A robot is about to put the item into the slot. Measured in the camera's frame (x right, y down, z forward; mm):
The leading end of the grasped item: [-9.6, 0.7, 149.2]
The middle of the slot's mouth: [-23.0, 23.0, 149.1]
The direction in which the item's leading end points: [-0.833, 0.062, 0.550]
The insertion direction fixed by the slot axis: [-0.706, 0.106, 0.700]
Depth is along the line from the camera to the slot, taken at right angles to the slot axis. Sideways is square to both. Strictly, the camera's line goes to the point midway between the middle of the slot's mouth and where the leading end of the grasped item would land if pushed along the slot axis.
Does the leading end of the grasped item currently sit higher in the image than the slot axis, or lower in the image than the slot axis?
higher
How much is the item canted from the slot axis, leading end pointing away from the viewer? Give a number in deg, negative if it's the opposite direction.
-11
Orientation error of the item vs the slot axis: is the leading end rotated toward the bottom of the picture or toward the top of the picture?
up
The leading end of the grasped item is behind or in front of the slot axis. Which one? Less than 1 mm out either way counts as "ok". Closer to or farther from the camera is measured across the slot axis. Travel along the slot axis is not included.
behind
